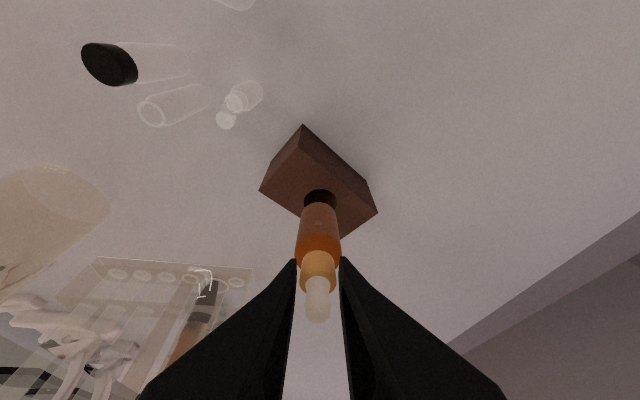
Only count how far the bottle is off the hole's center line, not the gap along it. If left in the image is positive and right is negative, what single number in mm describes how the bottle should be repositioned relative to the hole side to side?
-1.7 mm
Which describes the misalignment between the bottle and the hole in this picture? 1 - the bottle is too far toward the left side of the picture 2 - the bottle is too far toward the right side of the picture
1
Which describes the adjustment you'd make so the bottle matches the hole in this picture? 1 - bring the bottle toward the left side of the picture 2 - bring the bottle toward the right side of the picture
2
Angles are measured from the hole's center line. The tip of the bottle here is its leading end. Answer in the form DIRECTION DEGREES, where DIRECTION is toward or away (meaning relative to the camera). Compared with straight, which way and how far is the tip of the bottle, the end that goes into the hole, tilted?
away 13
